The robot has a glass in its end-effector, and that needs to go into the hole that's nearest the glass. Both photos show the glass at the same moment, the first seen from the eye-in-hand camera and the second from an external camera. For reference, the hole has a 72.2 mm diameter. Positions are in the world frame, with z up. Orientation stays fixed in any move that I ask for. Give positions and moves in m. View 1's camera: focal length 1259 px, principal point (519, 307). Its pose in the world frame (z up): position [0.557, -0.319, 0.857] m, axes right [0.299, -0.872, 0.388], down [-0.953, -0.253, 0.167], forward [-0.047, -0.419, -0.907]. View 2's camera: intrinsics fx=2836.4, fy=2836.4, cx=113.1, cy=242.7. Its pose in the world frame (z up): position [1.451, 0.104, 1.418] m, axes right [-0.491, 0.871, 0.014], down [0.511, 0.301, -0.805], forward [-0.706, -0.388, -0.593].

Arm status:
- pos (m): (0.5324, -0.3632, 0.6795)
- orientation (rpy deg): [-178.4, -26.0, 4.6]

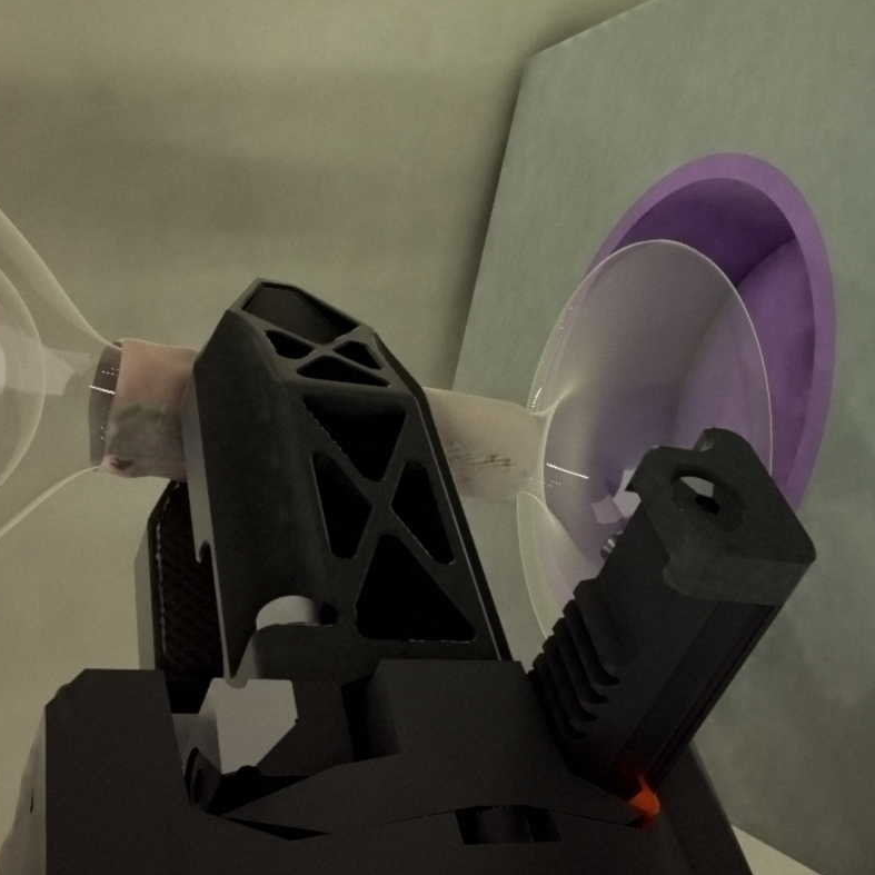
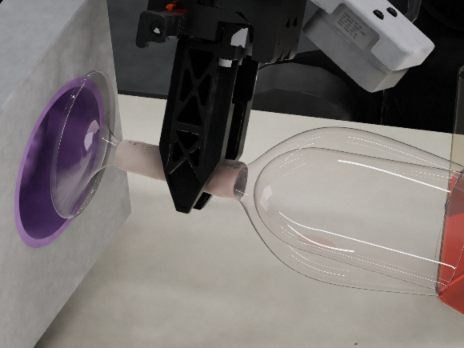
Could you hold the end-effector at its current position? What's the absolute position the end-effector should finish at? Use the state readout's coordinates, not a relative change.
(0.5324, -0.3632, 0.6795)
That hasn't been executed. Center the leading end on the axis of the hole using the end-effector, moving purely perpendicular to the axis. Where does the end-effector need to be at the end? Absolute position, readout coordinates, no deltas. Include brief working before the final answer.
Now at (0.5324, -0.3632, 0.6795)
Move by (0.0102, 0.0000, -0.0059)
x: 0.5324 + 0.0102 = 0.5426
y: -0.3632 + 0.0000 = -0.3632
z: 0.6795 - 0.0059 = 0.6736
So: (0.5426, -0.3632, 0.6736)
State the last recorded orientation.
[-178.4, -26.0, 4.6]
